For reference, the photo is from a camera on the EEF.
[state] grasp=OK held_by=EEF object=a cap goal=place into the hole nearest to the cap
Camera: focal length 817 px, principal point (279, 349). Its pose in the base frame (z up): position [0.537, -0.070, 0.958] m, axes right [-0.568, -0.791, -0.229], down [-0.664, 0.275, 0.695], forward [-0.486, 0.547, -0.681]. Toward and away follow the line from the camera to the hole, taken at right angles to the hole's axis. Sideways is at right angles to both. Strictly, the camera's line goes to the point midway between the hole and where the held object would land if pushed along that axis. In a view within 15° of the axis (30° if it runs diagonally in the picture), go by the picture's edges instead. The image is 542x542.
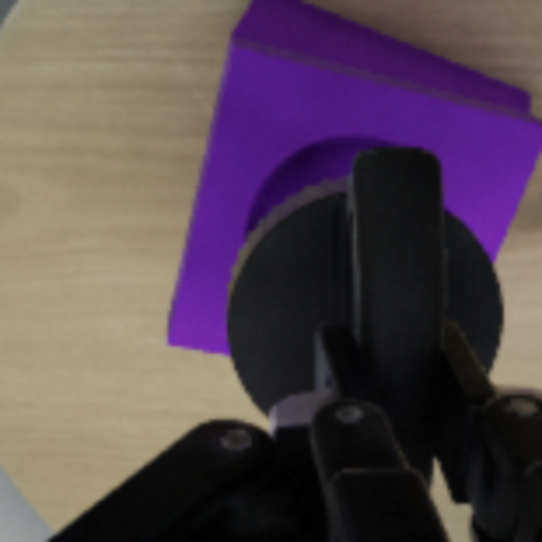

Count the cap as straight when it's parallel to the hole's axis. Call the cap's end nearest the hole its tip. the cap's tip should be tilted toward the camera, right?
yes

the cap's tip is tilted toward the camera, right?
no

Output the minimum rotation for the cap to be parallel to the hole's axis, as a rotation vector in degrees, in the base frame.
[-4, -10, -5]

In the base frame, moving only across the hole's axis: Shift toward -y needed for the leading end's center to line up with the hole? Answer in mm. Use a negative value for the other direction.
3.0

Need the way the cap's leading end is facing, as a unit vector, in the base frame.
[-0.21, 0.46, -0.86]

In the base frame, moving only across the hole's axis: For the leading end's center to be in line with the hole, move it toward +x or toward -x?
-x

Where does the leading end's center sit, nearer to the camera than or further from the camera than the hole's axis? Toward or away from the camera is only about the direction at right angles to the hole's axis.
Nearer

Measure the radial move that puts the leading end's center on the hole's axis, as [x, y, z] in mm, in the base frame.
[-15.4, -3.0, -1.0]
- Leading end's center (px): (355, 305)
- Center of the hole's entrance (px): (346, 235)
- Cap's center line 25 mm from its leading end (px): (369, 334)
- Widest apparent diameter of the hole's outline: 203 px
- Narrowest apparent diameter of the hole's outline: 183 px
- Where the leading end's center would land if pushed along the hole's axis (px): (315, 207)
